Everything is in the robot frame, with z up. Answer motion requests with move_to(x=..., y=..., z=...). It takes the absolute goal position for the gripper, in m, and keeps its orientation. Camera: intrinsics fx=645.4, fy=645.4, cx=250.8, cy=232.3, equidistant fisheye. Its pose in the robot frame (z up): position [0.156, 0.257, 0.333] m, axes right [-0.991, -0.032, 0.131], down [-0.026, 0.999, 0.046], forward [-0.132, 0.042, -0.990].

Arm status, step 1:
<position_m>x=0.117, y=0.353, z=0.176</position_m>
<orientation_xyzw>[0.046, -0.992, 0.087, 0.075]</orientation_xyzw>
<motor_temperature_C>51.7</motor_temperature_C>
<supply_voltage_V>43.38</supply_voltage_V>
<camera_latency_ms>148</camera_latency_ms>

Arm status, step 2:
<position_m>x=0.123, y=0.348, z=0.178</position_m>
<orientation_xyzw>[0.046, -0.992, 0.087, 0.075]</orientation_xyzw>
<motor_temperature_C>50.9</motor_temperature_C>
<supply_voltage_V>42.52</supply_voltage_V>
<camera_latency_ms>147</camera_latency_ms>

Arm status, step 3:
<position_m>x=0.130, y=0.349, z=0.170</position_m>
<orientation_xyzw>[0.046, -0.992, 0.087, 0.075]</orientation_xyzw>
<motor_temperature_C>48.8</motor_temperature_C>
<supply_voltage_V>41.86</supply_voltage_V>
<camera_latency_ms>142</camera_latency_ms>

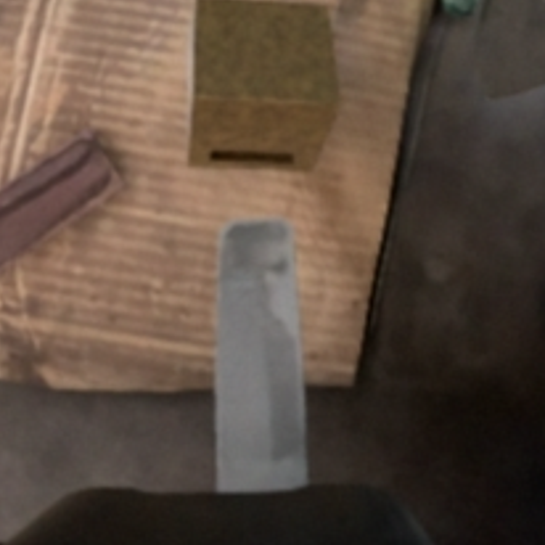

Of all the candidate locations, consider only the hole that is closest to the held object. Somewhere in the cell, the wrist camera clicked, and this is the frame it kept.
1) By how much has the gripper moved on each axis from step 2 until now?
x=0.007, y=0.001, z=-0.008
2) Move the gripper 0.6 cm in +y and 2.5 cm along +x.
move_to(x=0.155, y=0.355, z=0.170)
